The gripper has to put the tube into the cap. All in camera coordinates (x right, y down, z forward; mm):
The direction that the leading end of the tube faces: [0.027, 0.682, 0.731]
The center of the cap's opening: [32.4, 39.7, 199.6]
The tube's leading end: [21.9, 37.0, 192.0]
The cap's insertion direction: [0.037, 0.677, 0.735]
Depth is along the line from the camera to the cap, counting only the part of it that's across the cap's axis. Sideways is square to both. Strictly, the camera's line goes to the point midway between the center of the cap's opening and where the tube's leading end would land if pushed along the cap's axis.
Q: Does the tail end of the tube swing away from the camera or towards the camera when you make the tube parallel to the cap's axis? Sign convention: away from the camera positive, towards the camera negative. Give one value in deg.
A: -0.5
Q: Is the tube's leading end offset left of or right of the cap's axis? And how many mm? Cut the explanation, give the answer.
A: 9.4 mm left
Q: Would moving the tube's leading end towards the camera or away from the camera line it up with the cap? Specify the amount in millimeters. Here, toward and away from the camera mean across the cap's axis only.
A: 5.1 mm away
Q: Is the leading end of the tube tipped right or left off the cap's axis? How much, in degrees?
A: 0.5° left
